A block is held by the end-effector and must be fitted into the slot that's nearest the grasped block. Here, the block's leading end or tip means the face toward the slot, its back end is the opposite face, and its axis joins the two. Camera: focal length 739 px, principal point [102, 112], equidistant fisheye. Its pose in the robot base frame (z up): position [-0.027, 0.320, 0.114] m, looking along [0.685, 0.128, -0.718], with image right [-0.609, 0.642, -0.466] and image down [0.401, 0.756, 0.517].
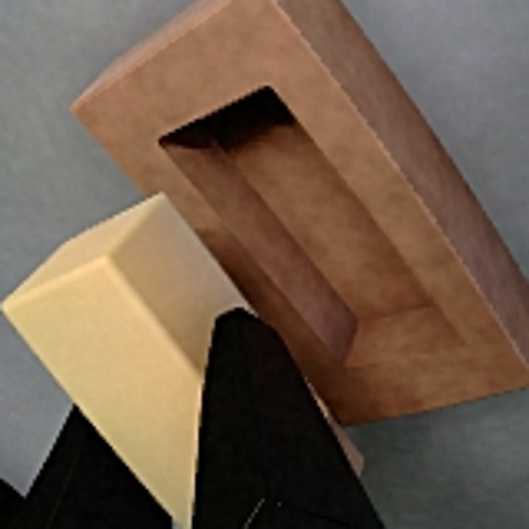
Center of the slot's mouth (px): [318, 247]
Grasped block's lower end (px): [220, 354]
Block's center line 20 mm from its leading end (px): [177, 432]
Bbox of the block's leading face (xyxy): [70, 190, 361, 480]
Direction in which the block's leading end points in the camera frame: [0.43, -0.31, 0.85]
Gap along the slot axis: 22.4 mm
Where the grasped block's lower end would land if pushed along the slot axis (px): [263, 265]
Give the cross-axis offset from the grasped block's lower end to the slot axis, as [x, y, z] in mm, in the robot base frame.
[-12.6, 0.4, 0.0]
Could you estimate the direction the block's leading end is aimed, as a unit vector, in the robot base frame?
[0.19, 0.15, -0.97]
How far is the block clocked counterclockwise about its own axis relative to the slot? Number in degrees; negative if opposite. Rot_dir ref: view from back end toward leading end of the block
1.3
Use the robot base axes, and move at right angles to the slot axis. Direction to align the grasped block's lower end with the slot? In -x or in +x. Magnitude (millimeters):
-x, 12.6 mm
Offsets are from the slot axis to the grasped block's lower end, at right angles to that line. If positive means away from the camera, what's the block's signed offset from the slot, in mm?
+9.8 mm
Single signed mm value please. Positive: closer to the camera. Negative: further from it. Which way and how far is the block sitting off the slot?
-9.8
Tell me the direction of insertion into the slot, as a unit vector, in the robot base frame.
[0.00, 0.00, -1.00]
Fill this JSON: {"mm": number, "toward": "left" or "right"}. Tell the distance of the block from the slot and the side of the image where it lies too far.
{"mm": 7.9, "toward": "left"}
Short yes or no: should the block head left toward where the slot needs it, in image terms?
No
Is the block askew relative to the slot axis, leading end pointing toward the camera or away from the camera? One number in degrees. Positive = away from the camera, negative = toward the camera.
13.9
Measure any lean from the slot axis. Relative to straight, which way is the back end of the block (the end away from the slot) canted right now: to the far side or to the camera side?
Camera side
